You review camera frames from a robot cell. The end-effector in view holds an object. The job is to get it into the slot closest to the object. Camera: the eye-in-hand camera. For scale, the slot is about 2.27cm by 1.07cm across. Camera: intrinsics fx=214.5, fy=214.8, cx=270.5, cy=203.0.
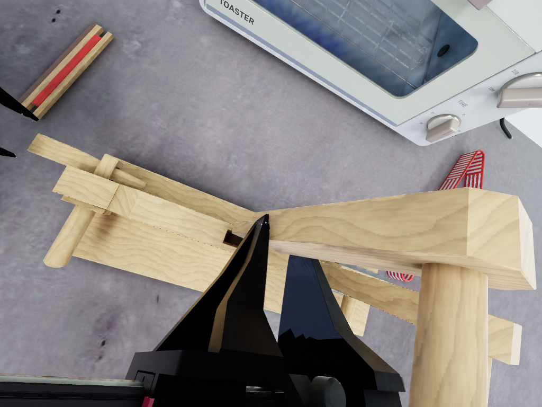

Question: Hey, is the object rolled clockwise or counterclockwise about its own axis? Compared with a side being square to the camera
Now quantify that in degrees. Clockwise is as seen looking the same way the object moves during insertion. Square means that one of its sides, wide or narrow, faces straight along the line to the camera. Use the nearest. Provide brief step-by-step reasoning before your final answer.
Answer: Across its leading end, its midline runs from [242, 237] to [246, 226]
Square to the camera, that would run from [244, 238] to [244, 226]
So it's rolled about 20° clockwise
=> clockwise, 20 deg

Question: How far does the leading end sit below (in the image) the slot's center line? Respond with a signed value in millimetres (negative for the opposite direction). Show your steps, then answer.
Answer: Leading end at [244, 232], slot at [238, 240]
Gap along the axis ≈ 5.8 mm
Pushed straight in, it lands at [243, 232]
Its miss has a component of 8.6 px toward the top of the picture
Scale that way ≈ 1.19 px/mm
Offset = 8.6 / 1.19 = 7.2 mm
=> -7.2

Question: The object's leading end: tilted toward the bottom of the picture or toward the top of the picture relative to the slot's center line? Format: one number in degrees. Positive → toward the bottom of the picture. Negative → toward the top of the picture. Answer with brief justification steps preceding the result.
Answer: Leading end at [244, 232]
50 mm back along its center line: [279, 233]
If it were straight, that would be at [259, 234]
The difference has a component of 0.2 px toward the top of the picture
At about 1.63 px/mm, that's 0.2 / 1.63 = 0.1 mm
Its rear end leans asin(0.1 / 50) = 0° that way
=> 0

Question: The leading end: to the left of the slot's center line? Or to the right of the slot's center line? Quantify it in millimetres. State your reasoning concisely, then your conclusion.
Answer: Leading end at [244, 232], slot at [238, 240]
Gap along the axis ≈ 5.8 mm
Pushed straight in, it lands at [243, 232]
Its miss has a component of 4.5 px right
Scale that way ≈ 1.17 px/mm
Offset = 4.5 / 1.17 = 3.8 mm
=> right, 3.8 mm

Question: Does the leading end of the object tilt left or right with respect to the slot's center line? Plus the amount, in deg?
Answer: left, 16 deg

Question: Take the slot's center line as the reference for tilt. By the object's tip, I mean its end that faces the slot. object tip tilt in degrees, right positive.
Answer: -16

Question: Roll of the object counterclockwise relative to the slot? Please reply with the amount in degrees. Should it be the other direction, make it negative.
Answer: -3
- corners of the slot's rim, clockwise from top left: [227, 229], [253, 238], [248, 251], [222, 242]
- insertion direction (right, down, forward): [-0.30, 0.10, 0.95]
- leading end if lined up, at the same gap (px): [239, 241]
